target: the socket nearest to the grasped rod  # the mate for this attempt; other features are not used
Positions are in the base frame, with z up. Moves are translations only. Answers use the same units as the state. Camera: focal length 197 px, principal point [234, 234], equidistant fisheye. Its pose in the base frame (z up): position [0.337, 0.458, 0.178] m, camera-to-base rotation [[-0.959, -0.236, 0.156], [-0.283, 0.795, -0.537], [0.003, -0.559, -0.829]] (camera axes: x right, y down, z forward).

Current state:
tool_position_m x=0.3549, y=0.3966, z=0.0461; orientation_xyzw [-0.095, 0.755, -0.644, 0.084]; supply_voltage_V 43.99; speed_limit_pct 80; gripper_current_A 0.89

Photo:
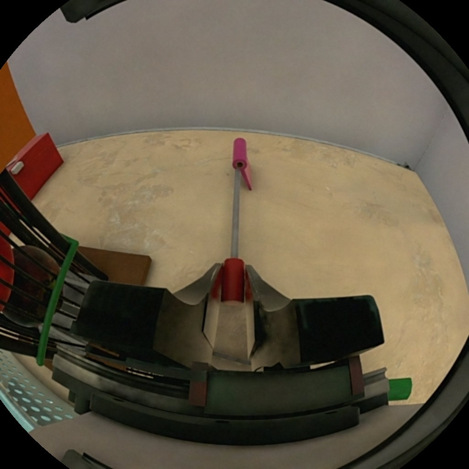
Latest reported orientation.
[-0.095, 0.755, -0.644, 0.084]
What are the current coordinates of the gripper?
x=0.3549, y=0.3966, z=0.0461
